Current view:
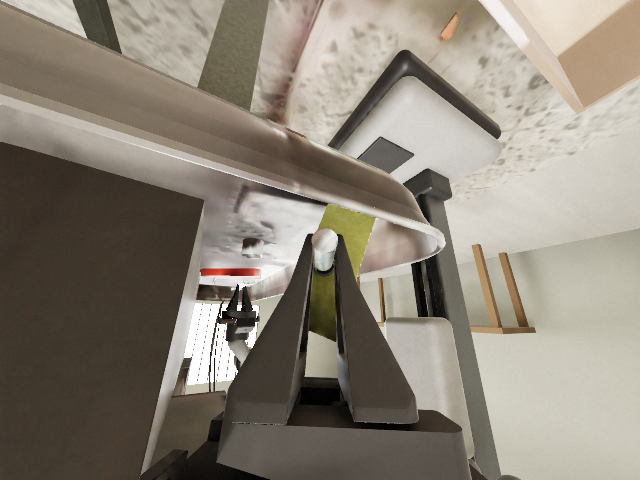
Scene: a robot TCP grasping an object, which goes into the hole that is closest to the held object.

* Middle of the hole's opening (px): [324, 263]
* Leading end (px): [323, 262]
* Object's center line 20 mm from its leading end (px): [323, 253]
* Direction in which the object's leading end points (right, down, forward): [0.00, 0.39, 0.92]
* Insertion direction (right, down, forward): [0.08, 0.34, 0.94]

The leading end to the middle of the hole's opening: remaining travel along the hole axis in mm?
Hard to tell when looking along the axis: probably 1 to 17 mm. A look from the side would settle it.
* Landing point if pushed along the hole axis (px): [323, 263]

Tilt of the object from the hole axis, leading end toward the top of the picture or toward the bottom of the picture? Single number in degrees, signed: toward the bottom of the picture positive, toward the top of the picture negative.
2

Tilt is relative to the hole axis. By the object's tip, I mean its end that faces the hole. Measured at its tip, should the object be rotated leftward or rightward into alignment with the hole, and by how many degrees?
Rightward, 5°

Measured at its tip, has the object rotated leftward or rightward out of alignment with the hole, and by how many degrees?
Leftward, 5°
